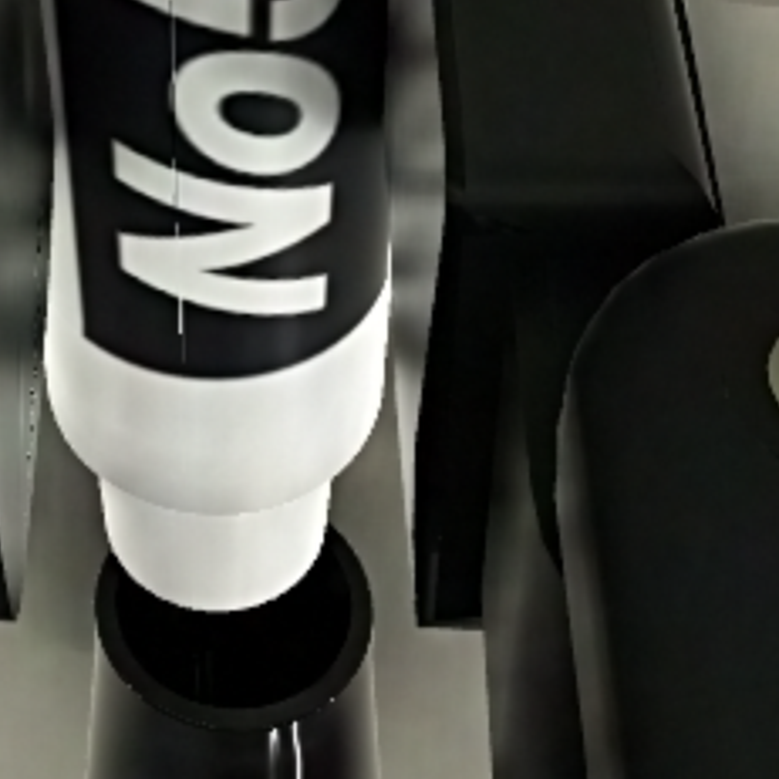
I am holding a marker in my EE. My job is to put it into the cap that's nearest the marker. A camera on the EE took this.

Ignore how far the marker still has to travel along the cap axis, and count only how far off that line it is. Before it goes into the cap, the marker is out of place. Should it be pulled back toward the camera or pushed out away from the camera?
Pulled back

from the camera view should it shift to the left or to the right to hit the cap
to the right

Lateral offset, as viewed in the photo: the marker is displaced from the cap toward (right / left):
Left

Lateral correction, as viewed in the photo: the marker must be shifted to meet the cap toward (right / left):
Right
